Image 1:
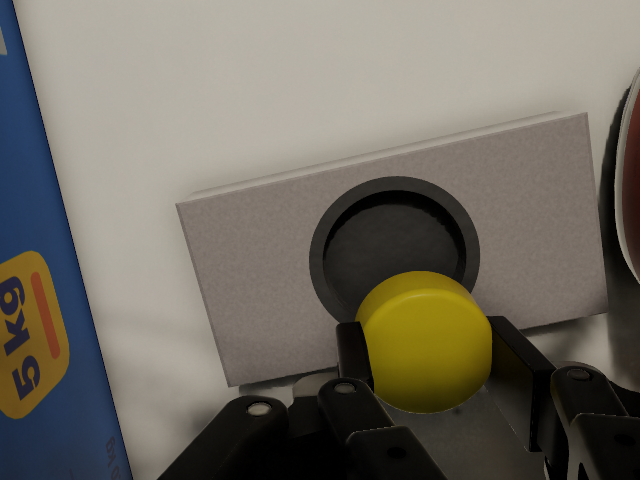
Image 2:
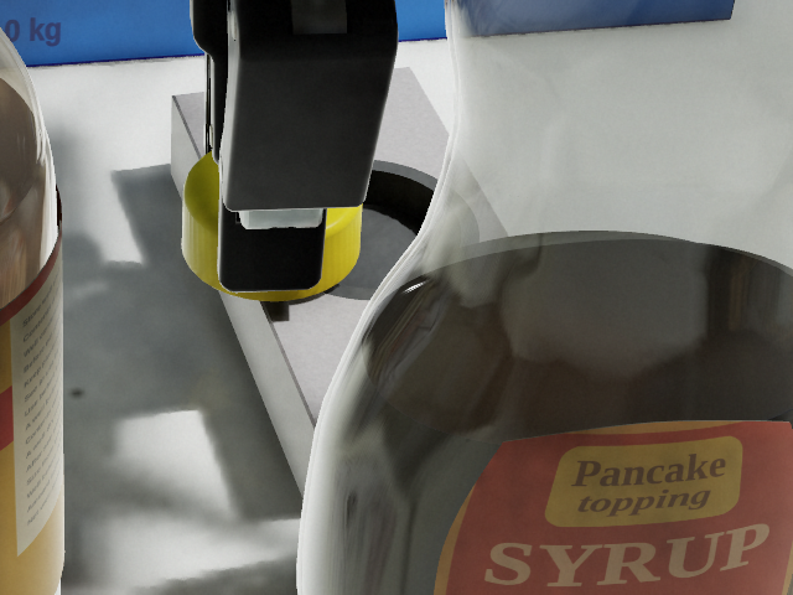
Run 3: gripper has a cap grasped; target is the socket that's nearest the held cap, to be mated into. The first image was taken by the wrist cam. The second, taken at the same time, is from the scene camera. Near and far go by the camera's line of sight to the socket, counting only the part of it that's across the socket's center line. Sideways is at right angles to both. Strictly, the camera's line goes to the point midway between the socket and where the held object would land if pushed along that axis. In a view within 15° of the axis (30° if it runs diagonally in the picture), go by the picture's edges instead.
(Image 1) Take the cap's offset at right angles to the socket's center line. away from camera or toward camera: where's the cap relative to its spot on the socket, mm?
away from camera, 24 mm
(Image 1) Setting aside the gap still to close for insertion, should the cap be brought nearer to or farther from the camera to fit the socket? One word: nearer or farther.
nearer
